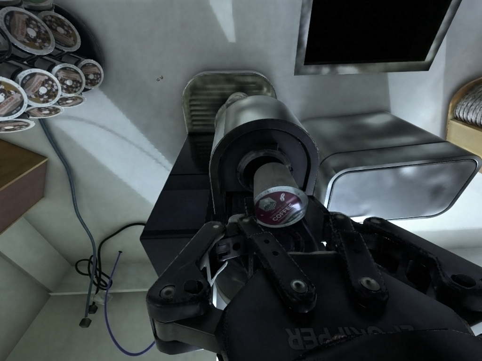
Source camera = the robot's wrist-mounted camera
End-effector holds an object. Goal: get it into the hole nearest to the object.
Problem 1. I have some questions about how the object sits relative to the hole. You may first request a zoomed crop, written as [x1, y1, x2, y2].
[250, 130, 360, 240]
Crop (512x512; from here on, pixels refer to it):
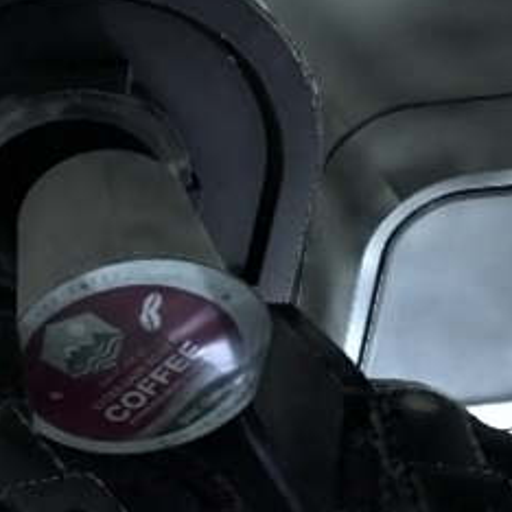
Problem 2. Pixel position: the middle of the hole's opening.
(67, 207)
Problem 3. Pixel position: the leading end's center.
(102, 219)
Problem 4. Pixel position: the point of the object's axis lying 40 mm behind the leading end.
(133, 347)
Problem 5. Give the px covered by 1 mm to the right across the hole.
4.4
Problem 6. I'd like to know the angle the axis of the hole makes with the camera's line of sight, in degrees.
36°
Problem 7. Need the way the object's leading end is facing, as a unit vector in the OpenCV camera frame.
[-0.02, -0.61, 0.79]
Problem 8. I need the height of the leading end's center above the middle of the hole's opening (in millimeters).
7.6 mm
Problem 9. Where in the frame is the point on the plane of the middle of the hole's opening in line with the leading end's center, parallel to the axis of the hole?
(96, 200)
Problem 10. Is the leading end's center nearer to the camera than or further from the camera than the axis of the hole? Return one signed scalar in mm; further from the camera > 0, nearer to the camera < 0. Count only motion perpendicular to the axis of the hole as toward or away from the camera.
-0.1
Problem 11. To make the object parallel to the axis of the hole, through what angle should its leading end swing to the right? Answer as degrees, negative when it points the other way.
-1
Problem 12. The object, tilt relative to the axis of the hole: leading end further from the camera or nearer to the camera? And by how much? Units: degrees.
Nearer, 1°
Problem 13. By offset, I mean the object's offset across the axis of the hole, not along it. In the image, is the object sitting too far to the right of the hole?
Yes
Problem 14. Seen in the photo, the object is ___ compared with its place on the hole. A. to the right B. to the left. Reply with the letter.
A
